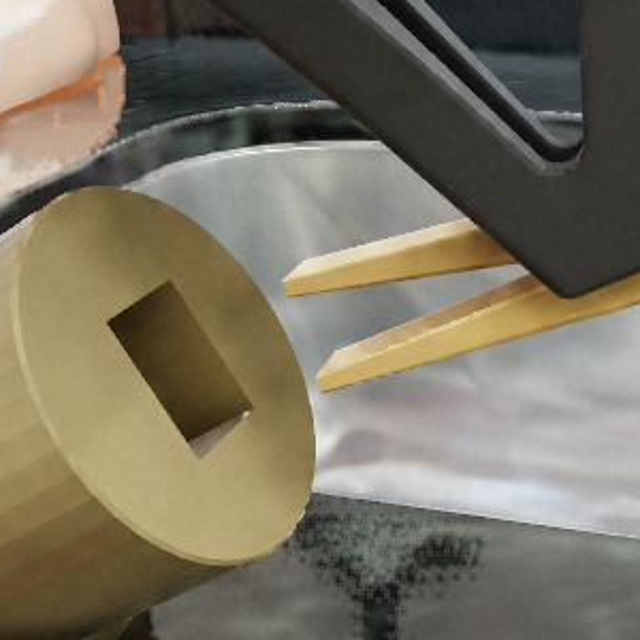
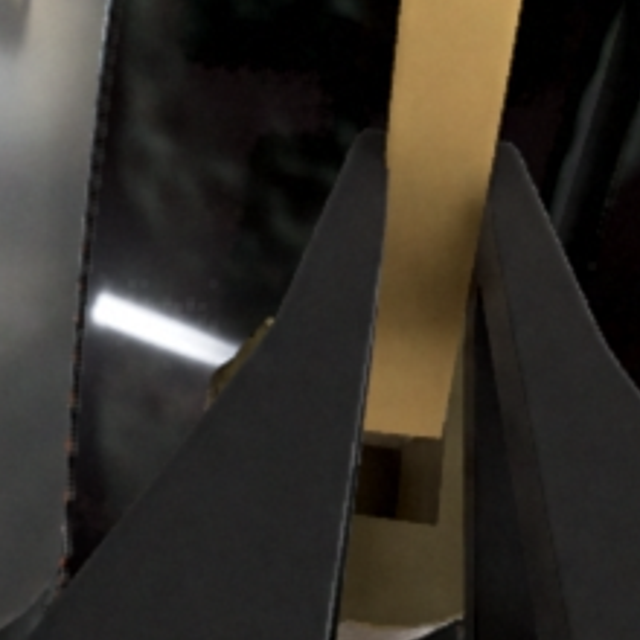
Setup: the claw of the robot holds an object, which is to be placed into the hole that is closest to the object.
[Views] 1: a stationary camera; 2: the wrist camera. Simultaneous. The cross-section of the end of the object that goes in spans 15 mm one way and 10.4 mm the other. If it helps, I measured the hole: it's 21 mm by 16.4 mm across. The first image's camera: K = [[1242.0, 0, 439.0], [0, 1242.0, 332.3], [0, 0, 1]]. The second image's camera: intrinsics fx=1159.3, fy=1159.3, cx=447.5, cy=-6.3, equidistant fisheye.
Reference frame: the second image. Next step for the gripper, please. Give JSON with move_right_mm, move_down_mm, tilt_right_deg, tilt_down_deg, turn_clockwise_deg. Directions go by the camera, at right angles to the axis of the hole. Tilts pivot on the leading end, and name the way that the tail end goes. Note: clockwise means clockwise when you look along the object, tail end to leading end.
{"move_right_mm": 1.8, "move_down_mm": 3.7, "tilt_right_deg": 8, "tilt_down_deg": 15, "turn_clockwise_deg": -1}
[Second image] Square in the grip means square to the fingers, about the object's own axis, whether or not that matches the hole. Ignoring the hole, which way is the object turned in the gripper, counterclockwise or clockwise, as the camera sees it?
It's turned clockwise in the gripper.
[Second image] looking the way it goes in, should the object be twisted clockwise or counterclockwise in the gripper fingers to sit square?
counterclockwise
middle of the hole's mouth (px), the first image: [184, 367]
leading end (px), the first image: [312, 325]
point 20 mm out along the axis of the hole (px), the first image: [299, 302]
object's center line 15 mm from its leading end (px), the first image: [424, 295]
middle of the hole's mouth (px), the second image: [389, 450]
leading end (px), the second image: [405, 387]
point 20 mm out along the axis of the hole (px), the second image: [420, 411]
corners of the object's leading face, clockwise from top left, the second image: [371, 338], [447, 346], [440, 438], [360, 429]
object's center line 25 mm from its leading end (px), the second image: [421, 269]
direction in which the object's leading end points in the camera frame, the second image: [-0.10, 0.80, 0.59]
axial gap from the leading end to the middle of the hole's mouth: 19 mm
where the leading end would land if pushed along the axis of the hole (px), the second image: [377, 425]
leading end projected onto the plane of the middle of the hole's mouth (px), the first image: [206, 383]
